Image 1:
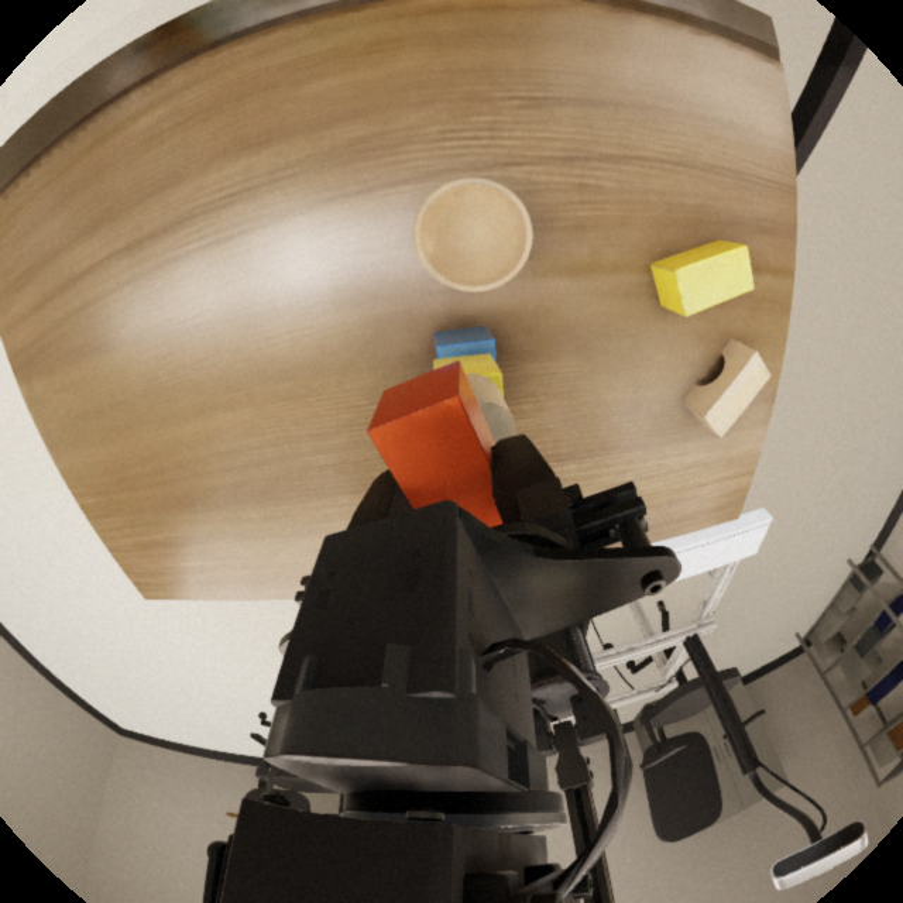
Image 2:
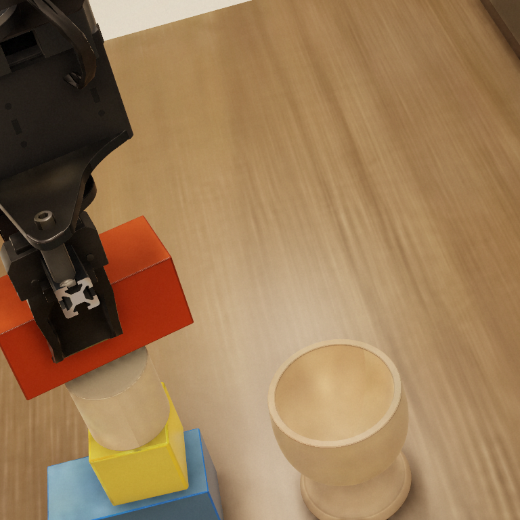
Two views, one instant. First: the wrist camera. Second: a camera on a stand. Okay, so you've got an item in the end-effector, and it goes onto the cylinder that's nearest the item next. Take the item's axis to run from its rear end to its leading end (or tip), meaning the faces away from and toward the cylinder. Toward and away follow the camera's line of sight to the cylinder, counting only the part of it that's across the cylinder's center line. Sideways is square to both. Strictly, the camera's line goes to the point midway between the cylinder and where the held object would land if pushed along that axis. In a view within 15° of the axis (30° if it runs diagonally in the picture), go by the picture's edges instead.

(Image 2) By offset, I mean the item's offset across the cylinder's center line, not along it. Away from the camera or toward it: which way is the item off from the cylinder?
away
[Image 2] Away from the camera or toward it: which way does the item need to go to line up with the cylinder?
toward
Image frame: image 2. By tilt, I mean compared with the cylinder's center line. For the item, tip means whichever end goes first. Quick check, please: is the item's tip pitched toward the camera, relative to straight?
Yes
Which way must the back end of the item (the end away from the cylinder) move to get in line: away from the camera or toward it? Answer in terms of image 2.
Toward it
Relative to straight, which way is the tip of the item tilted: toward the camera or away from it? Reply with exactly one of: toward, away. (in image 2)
toward
